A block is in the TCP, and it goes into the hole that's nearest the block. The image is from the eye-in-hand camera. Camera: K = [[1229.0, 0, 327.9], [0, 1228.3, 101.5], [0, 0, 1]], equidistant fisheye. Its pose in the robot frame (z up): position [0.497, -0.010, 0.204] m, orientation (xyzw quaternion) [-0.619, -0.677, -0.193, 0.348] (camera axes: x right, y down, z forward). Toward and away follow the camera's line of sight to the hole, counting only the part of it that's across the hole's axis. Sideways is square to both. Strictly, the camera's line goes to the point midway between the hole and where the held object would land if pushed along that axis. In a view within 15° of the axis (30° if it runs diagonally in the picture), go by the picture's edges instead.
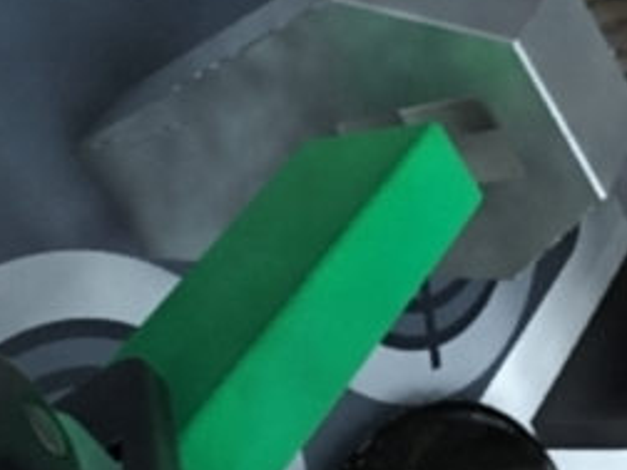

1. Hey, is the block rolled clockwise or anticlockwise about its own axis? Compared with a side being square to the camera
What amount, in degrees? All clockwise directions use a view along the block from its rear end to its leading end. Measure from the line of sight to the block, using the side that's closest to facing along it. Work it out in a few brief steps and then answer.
Across its leading end, its midline runs from x=367, y=127 to x=416, y=204
Square to the camera, that would run from x=353, y=135 to x=430, y=197
So it's rolled about 30° clockwise
Final answer: 30° clockwise
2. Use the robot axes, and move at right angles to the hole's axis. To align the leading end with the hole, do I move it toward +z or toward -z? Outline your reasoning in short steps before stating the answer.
Move to the right ≈ 3.0 mm, along [0.57, 0.61, 0.54]
Move away from the viewer ≈ 3.6 mm, along [0.37, 0.40, -0.84]
z: 3.0 × 0.54 + 3.6 × -0.84 = -1.4 mm
Final answer: -z
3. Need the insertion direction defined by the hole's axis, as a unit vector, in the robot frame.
[-0.73, 0.68, 0.00]
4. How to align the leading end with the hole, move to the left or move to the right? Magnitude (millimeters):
3.0 mm right
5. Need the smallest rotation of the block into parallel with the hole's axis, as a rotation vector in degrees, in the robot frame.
[-3, -3, 1]
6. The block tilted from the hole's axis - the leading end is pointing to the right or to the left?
right
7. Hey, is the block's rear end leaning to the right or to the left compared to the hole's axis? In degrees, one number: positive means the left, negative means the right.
3
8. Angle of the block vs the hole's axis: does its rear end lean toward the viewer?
no
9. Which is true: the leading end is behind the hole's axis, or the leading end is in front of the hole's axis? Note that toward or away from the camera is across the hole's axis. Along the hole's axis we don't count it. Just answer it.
in front
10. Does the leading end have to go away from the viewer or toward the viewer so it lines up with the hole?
away
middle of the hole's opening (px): x=427, y=149
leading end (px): x=392, y=166
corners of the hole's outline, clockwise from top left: x=332, y=124, x=478, y=92, x=528, y=175, x=382, y=198
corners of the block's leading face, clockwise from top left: x=302, y=137, x=439, y=115, x=488, y=197, x=350, y=210
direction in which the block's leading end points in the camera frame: [0.53, -0.60, 0.60]
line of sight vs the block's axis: 53°
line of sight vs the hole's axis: 49°
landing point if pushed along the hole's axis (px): x=420, y=125
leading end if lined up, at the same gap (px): x=400, y=190
